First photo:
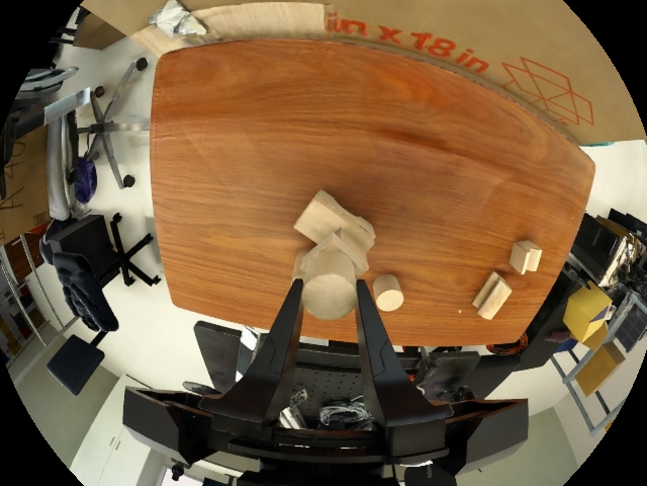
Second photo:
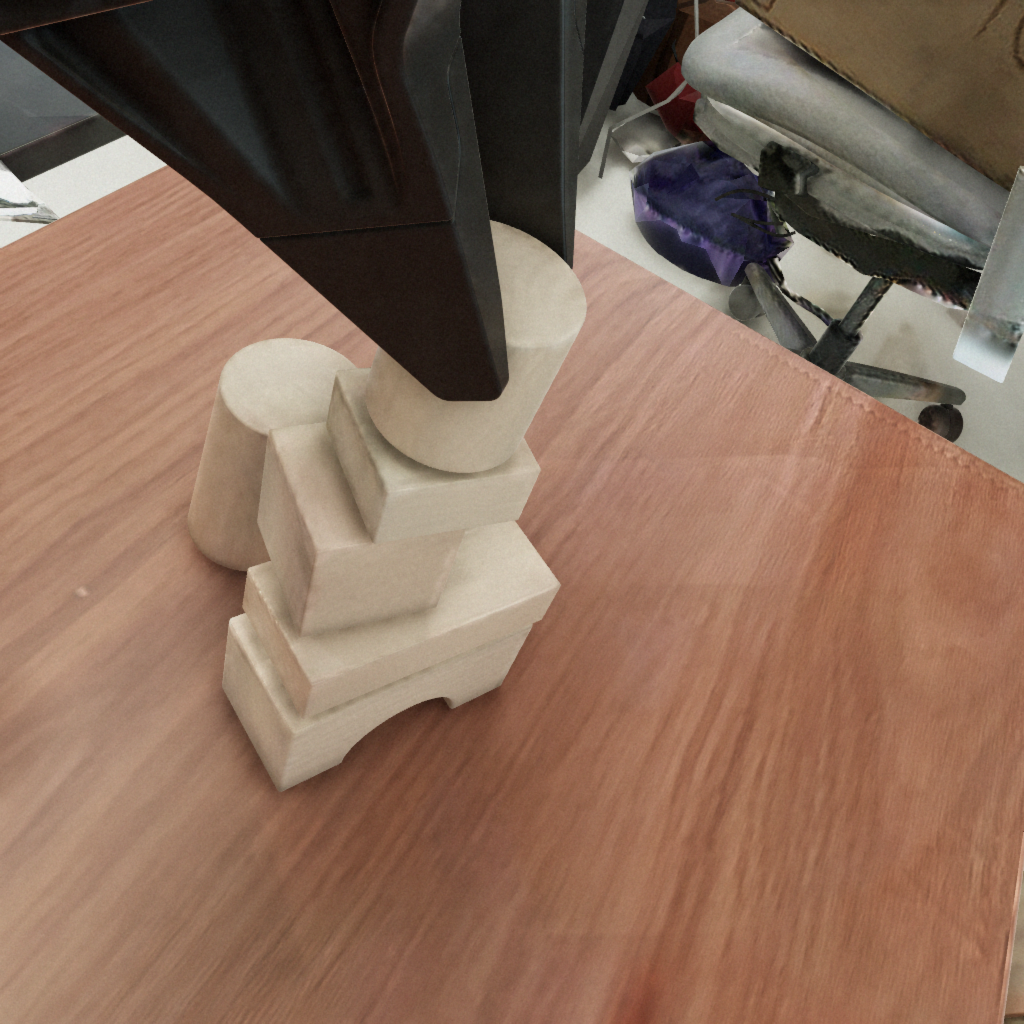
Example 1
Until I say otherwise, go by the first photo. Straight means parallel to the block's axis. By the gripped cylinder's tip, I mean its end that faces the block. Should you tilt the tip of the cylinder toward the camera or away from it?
toward
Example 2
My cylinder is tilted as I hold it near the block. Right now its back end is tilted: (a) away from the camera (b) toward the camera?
b
